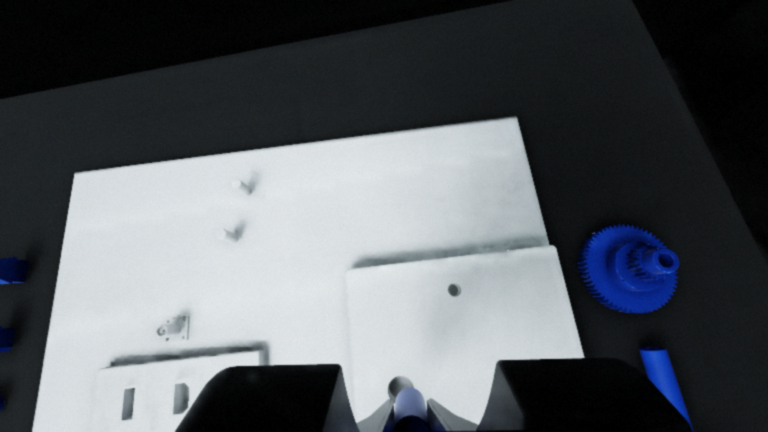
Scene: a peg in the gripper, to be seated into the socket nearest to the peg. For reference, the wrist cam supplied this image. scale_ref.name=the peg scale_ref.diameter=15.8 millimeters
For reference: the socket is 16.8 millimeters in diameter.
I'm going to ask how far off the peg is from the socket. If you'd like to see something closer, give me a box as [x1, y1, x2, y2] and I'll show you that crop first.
[360, 332, 460, 432]
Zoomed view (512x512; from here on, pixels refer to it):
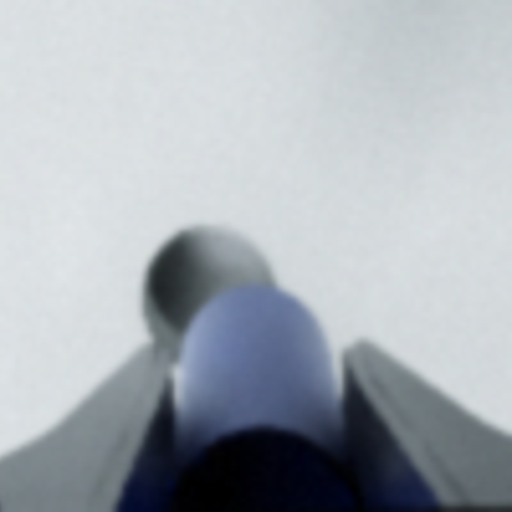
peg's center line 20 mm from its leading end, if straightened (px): [261, 433]
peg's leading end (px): [257, 367]
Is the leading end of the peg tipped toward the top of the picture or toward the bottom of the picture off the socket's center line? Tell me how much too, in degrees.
1° down
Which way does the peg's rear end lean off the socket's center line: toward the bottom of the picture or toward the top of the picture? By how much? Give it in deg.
1° up
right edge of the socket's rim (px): [279, 300]
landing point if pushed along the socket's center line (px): [250, 277]
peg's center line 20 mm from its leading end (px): [260, 427]
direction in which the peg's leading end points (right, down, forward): [0.06, 0.29, 0.96]
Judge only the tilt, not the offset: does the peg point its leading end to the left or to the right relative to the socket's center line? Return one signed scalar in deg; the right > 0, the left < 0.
0
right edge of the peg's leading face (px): [333, 368]
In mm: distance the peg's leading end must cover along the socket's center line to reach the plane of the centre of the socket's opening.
Hard to tell from nearly end-on: about 19 to 43 mm. A look from the side would help.
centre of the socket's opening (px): [210, 299]
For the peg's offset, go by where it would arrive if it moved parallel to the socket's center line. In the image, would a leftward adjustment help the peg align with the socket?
Yes
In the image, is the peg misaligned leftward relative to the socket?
No
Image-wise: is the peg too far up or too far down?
Too far up
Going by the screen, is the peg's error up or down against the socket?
The error is up on the screen.
